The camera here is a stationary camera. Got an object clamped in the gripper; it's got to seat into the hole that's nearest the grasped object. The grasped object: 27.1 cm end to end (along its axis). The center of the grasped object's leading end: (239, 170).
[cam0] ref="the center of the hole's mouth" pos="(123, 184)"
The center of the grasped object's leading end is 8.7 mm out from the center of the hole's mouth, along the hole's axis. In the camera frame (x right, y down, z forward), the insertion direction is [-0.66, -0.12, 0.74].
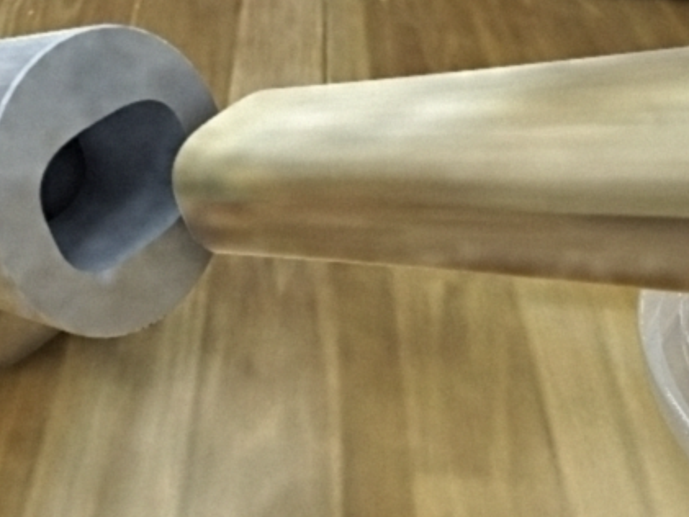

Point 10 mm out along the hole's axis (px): (169, 189)
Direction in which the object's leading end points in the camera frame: [-0.61, -0.08, 0.79]
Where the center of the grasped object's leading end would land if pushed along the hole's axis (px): (198, 167)
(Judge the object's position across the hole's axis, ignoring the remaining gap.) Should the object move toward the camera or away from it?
toward
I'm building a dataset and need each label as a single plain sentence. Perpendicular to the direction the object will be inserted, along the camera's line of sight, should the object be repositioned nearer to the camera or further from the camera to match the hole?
It should be repositioned nearer to the camera.
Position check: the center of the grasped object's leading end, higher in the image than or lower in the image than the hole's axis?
Higher
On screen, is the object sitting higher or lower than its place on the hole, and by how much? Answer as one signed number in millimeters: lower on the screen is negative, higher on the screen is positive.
+3.4 mm
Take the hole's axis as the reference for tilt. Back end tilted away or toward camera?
toward
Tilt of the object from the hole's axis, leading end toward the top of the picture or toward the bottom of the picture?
Down
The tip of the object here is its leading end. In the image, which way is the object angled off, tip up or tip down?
Tip down
